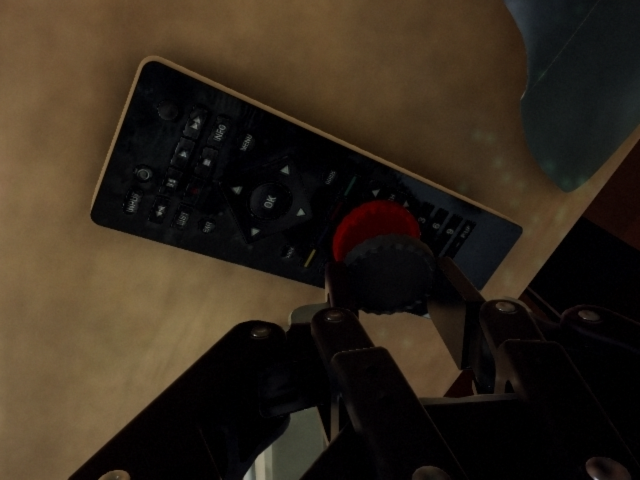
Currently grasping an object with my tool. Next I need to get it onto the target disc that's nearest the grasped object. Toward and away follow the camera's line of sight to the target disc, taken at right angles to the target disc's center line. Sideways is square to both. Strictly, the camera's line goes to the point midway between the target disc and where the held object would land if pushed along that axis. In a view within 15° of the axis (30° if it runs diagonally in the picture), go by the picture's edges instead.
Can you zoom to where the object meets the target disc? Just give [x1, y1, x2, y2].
[260, 170, 460, 370]
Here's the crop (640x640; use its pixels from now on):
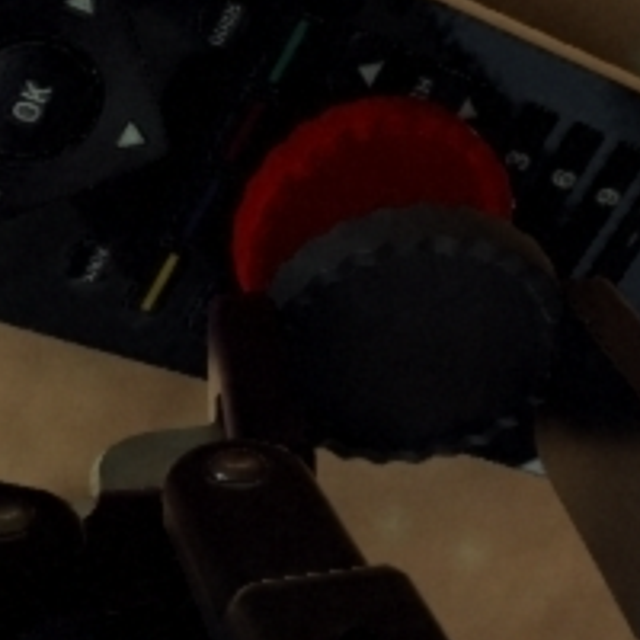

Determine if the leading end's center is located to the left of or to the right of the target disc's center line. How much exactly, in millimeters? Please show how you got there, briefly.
Leading end at (405, 319), target disc at (383, 246)
Gap along the axis ≈ 13.5 mm
Pushed straight on, it lands at (359, 255)
Its miss has a component of 25.0 px to the left
Scale that way ≈ 8.73 px/mm
Offset = 25.0 / 8.73 = 2.9 mm
Answer: left, 2.9 mm

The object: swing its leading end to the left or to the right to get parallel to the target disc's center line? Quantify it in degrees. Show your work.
Leading end at (405, 319)
10 mm back along its center line: (421, 385)
If it were straight, that would be at (444, 371)
The difference has a component of 26.2 px to the left
At about 9.78 px/mm, that's 26.2 / 9.78 = 2.7 mm
Its rear end leans asin(2.7 / 10) = 16° that way, so its leading end points to the right
Answer: left, 16°

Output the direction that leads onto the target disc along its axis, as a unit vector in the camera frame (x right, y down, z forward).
[-0.28, -0.49, 0.82]

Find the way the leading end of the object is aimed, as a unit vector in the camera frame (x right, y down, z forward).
[-0.06, -0.63, 0.77]

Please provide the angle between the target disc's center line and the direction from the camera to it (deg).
39°

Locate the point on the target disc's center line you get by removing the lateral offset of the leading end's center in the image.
(431, 309)
